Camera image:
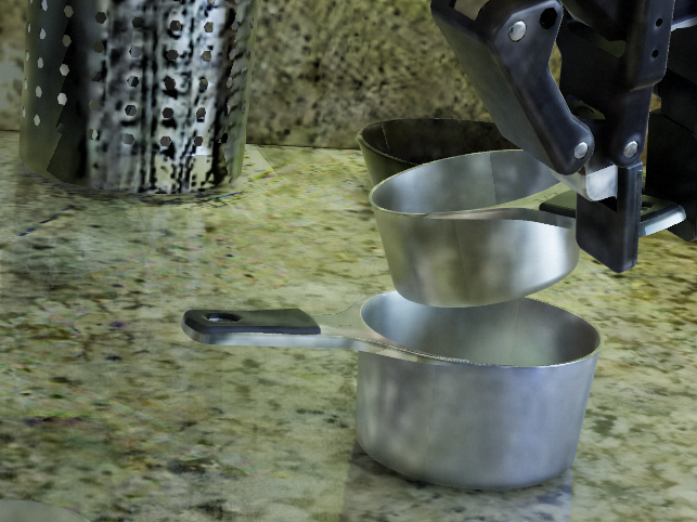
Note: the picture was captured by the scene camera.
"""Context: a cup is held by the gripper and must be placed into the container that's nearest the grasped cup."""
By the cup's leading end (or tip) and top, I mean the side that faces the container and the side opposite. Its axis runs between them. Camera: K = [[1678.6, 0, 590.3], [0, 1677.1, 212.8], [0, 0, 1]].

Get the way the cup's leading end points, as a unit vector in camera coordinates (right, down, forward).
[0.14, 0.95, 0.30]
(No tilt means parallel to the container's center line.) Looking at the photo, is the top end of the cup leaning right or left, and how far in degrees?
Left, 16°
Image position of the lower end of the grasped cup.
[487, 275]
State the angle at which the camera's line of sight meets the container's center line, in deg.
72
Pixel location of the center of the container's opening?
[481, 323]
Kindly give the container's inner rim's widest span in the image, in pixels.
239
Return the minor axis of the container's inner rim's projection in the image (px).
72
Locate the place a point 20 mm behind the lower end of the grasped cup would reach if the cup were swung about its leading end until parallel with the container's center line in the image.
[495, 219]
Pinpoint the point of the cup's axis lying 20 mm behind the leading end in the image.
[478, 220]
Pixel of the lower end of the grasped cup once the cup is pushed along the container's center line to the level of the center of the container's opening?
[481, 324]
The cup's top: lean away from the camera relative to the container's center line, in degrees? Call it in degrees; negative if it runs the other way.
-4
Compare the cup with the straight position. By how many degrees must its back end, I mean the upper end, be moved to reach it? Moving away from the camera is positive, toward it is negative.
+4°
